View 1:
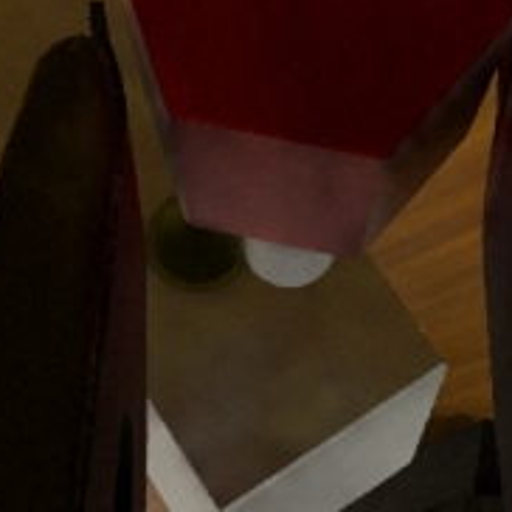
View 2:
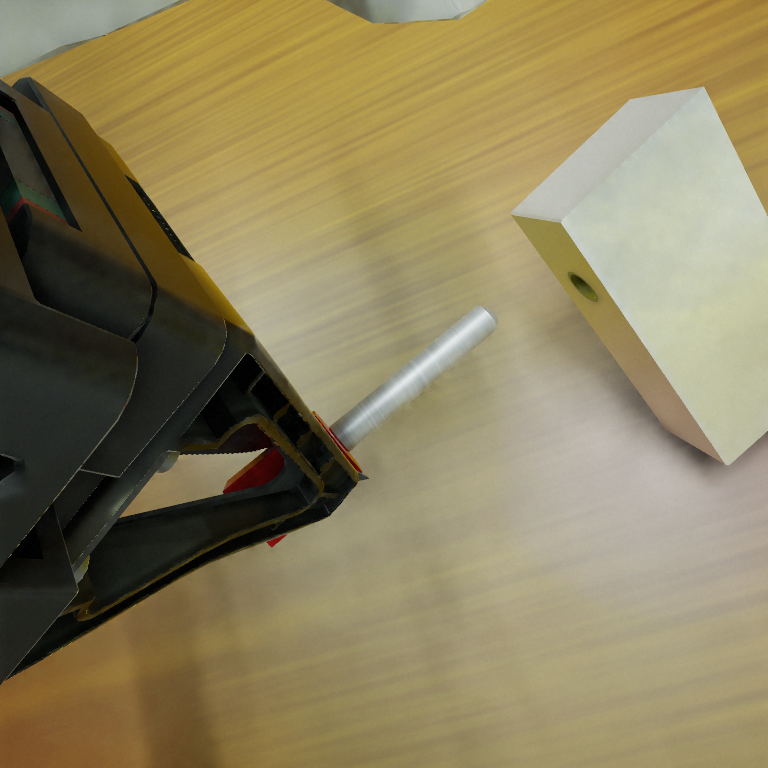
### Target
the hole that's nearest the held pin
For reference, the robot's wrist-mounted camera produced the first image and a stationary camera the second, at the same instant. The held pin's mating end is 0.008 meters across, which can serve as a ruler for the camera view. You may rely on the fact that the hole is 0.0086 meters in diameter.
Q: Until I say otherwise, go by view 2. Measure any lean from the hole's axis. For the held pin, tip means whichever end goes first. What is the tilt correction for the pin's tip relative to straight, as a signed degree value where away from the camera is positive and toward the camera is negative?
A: -8°
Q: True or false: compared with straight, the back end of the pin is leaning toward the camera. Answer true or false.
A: true
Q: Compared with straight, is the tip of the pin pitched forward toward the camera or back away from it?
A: The tip is pitched back away from the camera.
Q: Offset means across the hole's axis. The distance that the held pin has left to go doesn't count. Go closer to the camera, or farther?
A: Farther.
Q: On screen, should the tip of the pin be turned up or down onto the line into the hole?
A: up
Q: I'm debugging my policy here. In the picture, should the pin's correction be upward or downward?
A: Downward
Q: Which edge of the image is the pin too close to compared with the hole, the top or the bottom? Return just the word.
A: top
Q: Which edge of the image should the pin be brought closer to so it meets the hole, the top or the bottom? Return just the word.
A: bottom
